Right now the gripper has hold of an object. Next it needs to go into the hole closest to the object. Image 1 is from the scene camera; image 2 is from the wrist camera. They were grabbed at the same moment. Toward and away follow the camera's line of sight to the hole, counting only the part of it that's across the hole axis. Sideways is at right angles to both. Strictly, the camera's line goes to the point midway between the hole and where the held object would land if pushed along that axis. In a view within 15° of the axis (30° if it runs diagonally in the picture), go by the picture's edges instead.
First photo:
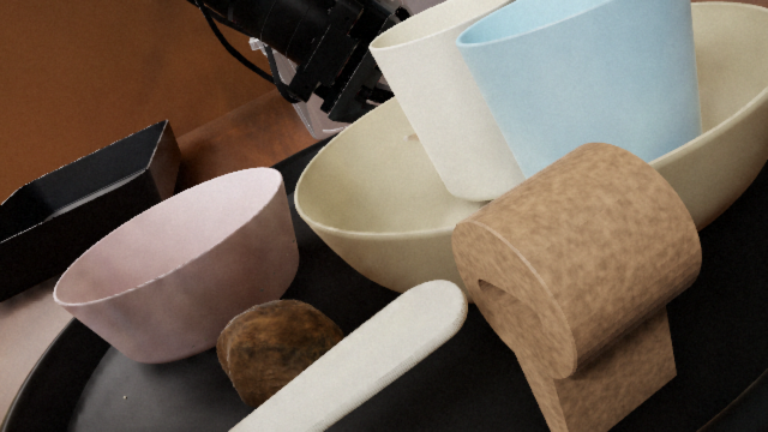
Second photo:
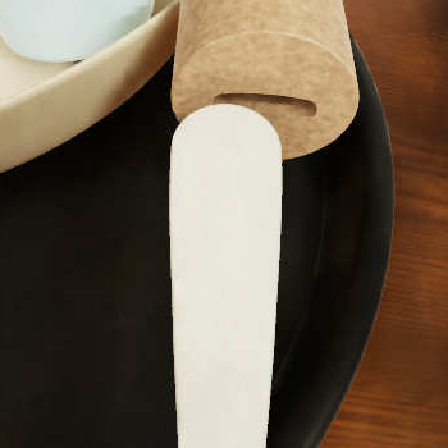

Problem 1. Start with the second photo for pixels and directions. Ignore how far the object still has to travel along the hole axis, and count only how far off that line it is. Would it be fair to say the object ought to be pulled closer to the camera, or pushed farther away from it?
pushed

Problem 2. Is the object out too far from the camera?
No

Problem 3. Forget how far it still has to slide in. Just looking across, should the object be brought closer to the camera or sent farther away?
farther away

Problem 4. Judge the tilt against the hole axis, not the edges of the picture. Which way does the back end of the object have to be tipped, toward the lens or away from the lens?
Toward the lens

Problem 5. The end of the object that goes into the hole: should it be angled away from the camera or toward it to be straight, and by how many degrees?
Away from the camera, 6°

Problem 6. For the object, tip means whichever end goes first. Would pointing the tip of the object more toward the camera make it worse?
Yes

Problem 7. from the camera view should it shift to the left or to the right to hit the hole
to the right

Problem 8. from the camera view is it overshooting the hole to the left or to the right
to the left
